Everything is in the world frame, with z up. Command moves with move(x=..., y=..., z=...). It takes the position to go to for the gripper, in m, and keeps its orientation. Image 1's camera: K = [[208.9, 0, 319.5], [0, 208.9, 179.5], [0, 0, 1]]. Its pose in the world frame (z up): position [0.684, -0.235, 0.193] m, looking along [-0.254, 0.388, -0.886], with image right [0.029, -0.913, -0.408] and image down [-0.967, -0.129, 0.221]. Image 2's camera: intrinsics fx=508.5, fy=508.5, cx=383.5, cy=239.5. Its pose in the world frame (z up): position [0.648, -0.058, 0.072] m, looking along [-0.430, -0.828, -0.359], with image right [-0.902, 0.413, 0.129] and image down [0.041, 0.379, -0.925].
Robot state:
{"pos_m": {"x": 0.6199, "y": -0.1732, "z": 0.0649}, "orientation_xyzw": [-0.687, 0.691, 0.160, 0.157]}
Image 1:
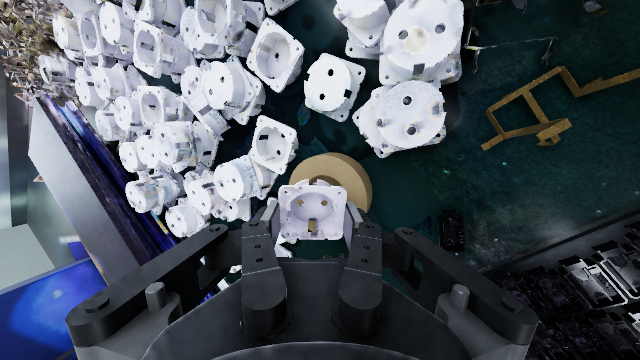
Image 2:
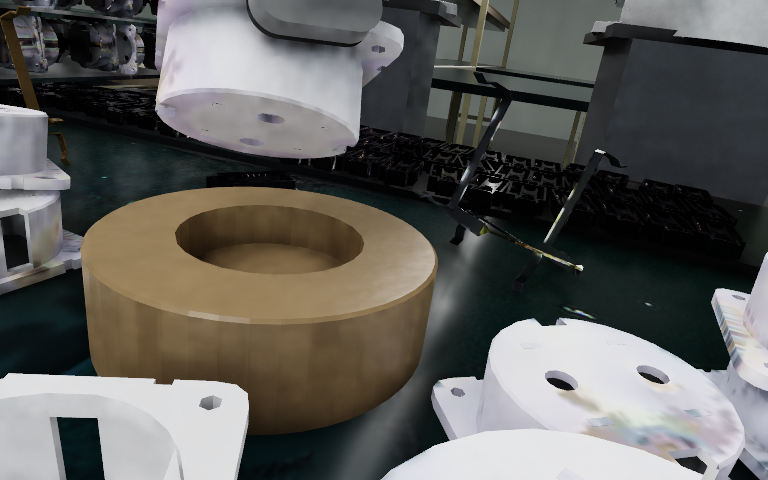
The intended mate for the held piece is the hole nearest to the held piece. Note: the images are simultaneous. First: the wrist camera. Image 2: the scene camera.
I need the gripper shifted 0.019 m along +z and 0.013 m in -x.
move(x=0.6069, y=-0.1732, z=0.0839)
